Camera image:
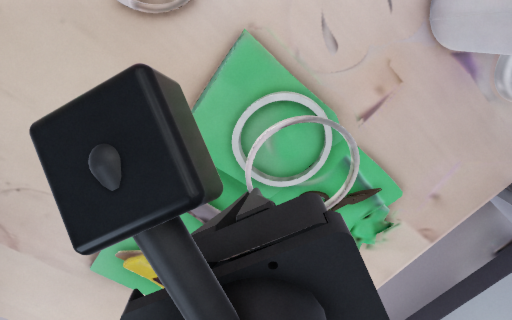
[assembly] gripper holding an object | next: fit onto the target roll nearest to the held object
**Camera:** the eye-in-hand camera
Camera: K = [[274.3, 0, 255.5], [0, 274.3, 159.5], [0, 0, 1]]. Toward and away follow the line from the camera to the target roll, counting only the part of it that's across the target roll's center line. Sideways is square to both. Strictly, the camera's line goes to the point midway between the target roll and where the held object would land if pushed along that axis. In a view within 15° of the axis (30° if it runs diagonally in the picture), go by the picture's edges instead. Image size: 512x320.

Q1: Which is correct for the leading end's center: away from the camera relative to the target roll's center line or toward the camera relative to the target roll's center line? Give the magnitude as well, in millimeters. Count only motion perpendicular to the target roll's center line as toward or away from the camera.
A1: away, 9.6 mm

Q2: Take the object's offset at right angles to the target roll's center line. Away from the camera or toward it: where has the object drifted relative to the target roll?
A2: Away from it

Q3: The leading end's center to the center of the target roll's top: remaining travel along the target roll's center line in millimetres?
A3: 39.0 mm

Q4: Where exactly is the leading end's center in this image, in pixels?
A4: [300, 170]

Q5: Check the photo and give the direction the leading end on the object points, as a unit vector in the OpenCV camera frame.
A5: [-0.05, -0.42, 0.90]

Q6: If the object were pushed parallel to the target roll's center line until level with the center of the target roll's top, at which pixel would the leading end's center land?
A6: [291, 150]

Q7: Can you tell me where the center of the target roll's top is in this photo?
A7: [282, 143]

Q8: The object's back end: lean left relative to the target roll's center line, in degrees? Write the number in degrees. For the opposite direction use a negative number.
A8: +0.7
